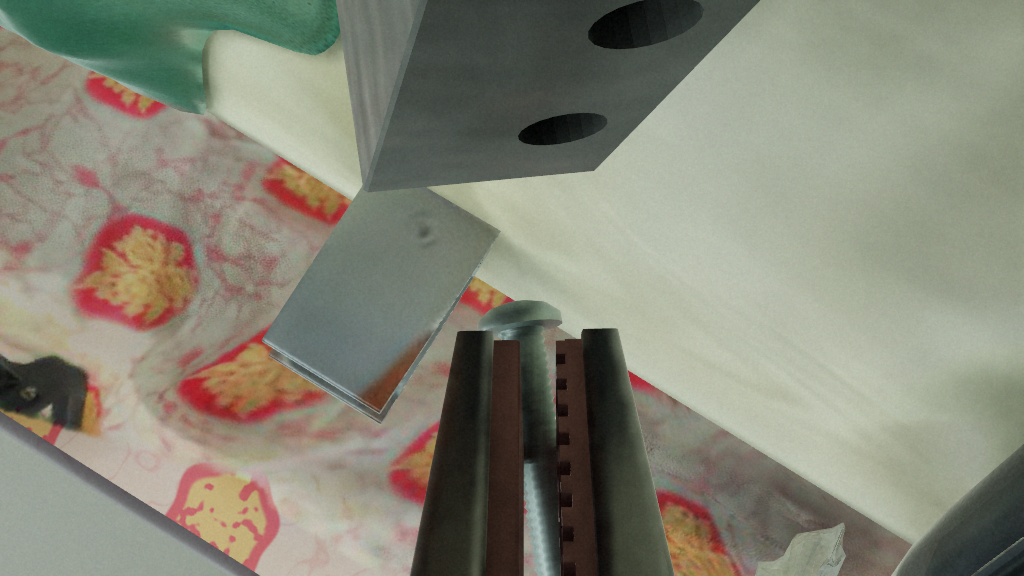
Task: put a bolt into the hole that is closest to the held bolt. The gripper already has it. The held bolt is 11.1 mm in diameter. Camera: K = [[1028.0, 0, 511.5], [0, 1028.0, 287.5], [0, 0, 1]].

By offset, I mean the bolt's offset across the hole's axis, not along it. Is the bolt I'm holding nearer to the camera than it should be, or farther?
It's farther than it should be.
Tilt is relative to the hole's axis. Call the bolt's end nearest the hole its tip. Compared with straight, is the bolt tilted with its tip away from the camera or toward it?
It's tilted with its tip away from the camera.
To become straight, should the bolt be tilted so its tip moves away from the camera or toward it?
It should be tilted so its tip moves toward the camera.
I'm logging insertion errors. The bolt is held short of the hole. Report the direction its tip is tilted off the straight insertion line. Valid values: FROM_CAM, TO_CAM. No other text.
FROM_CAM
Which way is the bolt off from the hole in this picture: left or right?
left
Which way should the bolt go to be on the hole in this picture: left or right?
right
